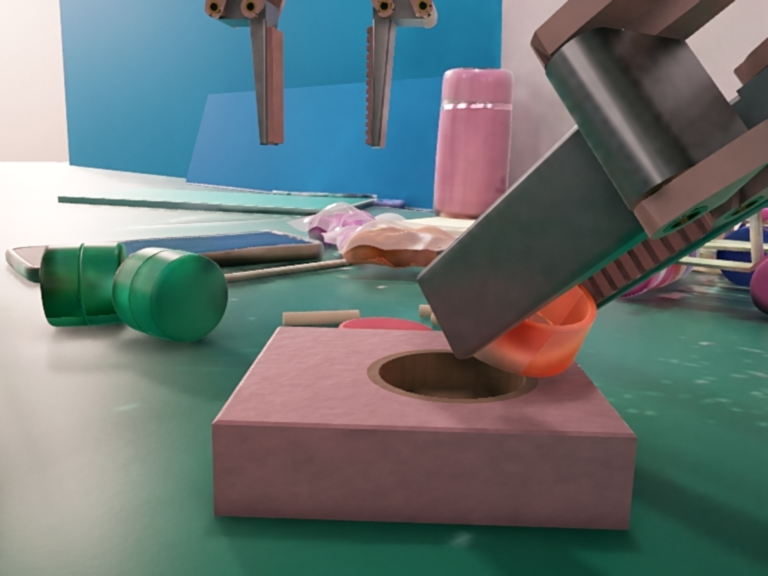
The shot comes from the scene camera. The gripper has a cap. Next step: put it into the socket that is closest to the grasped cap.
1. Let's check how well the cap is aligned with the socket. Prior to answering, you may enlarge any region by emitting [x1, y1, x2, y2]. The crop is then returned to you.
[250, 106, 720, 576]
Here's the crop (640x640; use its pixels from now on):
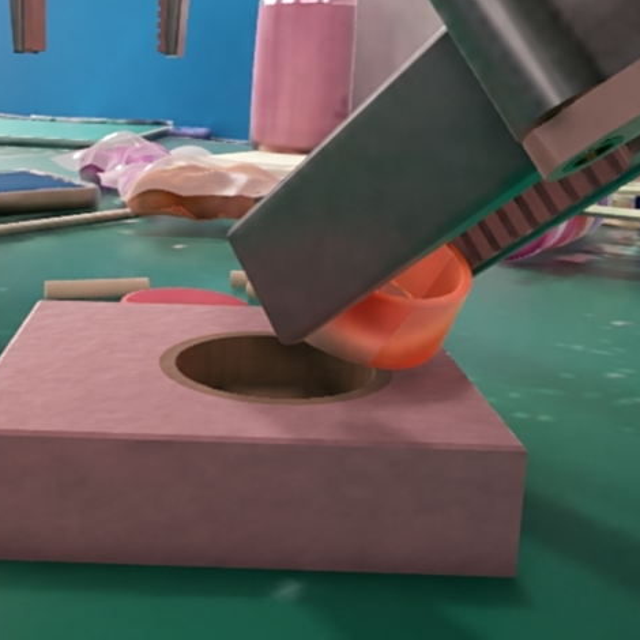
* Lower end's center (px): [348, 315]
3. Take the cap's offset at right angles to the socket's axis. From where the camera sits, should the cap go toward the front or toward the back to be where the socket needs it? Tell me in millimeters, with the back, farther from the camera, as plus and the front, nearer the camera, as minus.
-8.1 mm
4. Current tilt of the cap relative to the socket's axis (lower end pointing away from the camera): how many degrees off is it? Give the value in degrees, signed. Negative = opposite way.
15
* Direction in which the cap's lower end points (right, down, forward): [-0.25, 0.85, 0.45]
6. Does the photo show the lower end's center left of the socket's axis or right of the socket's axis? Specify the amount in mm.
12.3 mm right
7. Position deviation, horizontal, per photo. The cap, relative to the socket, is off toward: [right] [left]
Right
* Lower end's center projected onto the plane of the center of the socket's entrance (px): [346, 354]
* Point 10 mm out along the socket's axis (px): [276, 306]
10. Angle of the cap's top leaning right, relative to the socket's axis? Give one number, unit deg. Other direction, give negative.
16
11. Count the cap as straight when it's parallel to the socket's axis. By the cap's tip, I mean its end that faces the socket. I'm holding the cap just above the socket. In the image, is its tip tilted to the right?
No
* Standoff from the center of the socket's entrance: 7.1 mm
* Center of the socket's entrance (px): [273, 363]
